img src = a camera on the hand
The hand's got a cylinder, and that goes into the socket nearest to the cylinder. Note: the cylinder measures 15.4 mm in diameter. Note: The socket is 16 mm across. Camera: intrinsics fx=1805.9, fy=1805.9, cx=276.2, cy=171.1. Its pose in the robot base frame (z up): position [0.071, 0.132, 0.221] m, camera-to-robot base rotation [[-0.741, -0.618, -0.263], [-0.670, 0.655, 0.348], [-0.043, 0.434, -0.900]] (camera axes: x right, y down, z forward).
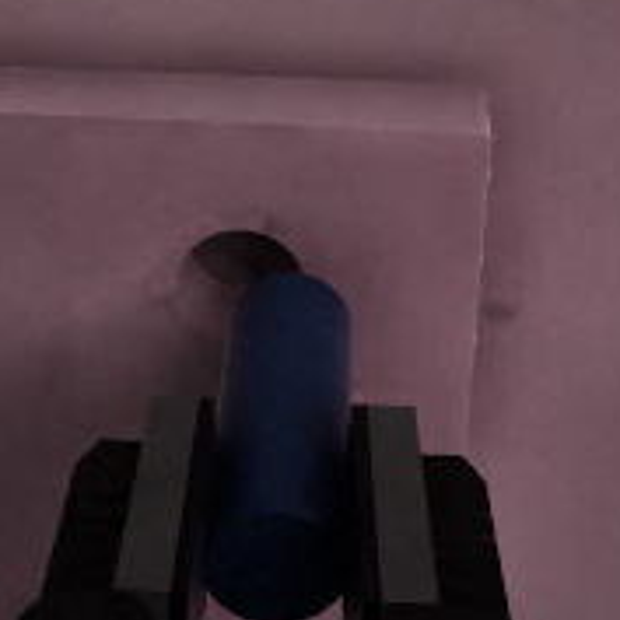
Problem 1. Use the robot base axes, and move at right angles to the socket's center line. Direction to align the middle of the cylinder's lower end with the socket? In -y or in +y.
+y
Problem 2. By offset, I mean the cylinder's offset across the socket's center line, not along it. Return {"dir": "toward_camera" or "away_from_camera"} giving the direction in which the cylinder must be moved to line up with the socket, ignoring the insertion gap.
{"dir": "toward_camera"}
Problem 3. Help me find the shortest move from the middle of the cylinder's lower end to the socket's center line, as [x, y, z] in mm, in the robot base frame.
[6.2, 3.0, 0.0]
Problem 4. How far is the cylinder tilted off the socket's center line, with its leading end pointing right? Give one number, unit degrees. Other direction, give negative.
-0.1
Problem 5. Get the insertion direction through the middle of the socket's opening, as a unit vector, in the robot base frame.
[0.00, 0.00, -1.00]
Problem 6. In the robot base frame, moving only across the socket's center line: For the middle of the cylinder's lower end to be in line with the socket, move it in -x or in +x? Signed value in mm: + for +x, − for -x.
6.2
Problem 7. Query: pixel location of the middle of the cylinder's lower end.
[290, 323]
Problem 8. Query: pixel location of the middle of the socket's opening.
[240, 287]
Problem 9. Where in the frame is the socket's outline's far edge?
[235, 342]
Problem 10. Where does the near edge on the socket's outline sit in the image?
[245, 231]
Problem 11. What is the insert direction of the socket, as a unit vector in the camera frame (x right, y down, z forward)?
[0.04, -0.43, 0.90]
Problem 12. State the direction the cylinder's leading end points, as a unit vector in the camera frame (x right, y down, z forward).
[0.04, -0.43, 0.90]
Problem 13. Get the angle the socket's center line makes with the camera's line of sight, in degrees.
29.7 deg
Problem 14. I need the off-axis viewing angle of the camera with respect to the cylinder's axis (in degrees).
30.3 deg
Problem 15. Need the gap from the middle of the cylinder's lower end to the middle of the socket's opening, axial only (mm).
5.3 mm
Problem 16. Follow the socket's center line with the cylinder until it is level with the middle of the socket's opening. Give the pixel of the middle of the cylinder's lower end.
[292, 302]
